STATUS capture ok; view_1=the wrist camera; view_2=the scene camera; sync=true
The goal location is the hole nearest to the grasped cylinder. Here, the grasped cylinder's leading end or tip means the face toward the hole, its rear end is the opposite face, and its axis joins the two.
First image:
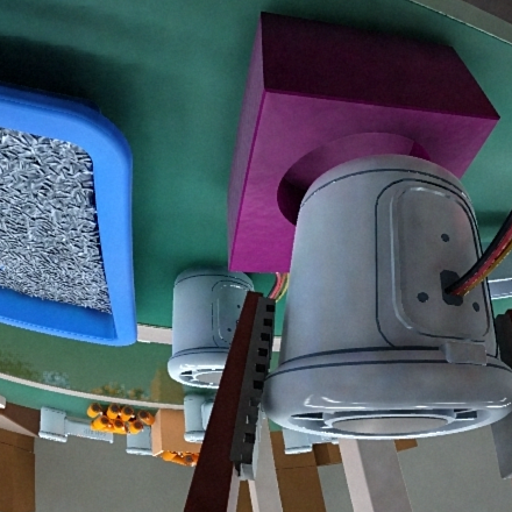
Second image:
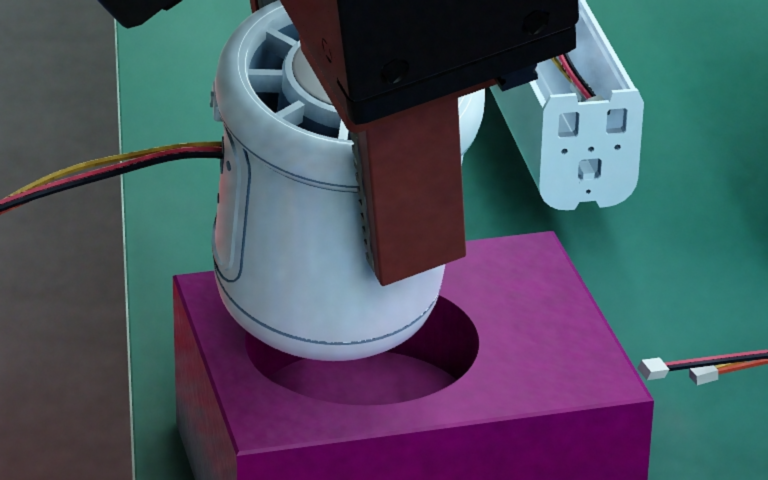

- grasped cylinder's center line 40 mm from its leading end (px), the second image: (342, 153)
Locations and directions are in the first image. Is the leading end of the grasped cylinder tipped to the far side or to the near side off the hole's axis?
far side
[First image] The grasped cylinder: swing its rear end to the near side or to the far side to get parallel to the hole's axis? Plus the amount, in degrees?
far side, 5°
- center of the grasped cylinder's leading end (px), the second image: (325, 287)
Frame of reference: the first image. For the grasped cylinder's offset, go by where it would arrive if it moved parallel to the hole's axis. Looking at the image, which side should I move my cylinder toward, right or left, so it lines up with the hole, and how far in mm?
Left, 7.1 mm
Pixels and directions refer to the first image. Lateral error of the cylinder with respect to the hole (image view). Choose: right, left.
Right
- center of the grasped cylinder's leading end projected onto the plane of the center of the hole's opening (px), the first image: (375, 176)
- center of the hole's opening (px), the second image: (362, 339)
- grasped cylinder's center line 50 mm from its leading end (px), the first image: (389, 371)
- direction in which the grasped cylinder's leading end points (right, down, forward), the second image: [-0.10, 0.72, 0.68]
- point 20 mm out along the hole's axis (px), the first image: (370, 242)
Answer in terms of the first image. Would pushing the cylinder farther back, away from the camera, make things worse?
No
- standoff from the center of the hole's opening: 12.6 mm
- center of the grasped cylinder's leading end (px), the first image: (385, 207)
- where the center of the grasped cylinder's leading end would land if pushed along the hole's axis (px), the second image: (325, 334)
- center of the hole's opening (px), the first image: (357, 191)
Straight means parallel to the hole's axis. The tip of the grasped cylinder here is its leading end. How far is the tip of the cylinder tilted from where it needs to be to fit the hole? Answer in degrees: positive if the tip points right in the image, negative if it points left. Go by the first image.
+12°
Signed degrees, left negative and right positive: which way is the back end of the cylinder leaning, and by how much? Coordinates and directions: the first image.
-12°
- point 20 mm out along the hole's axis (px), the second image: (363, 264)
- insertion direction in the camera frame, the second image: [-0.02, 0.86, 0.52]
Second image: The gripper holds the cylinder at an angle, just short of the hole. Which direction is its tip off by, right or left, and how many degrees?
Left, 5 degrees
